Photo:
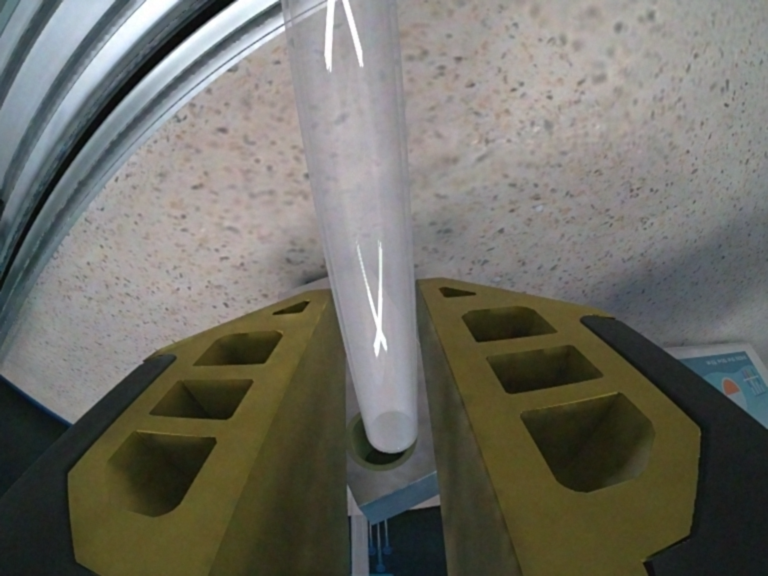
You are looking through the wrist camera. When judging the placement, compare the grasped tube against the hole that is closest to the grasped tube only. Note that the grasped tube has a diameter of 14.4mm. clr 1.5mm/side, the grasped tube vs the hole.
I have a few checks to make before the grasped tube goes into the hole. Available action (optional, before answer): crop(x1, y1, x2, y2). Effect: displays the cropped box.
crop(270, 280, 470, 480)
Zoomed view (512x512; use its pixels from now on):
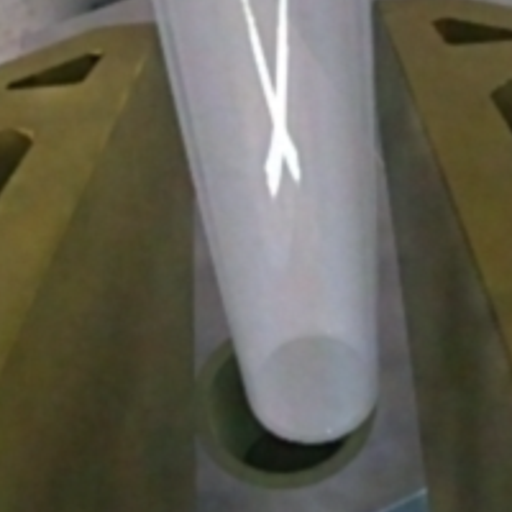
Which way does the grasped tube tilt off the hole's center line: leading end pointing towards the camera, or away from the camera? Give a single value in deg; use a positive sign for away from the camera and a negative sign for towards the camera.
-8
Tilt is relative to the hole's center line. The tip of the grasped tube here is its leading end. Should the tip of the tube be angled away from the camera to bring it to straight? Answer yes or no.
yes
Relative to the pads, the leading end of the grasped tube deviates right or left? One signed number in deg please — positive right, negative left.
0
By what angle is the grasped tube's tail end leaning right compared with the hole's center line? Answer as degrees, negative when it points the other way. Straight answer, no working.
-1
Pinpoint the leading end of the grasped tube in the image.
[313, 385]
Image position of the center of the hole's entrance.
[283, 402]
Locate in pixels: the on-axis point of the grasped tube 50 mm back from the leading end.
[265, 24]
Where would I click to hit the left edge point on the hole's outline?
[207, 410]
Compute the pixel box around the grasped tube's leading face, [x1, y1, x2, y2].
[247, 331, 378, 442]
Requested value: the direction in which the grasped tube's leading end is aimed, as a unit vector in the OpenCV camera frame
[0.08, 0.79, 0.61]
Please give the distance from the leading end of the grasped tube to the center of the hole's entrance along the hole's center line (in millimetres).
5.0 mm
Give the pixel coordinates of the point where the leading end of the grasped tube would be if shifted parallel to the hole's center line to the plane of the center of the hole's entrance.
[314, 400]
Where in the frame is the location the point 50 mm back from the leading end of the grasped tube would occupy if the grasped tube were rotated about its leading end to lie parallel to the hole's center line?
[285, 90]
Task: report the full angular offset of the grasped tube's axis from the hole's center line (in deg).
8 deg
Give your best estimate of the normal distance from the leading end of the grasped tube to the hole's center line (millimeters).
3.6 mm
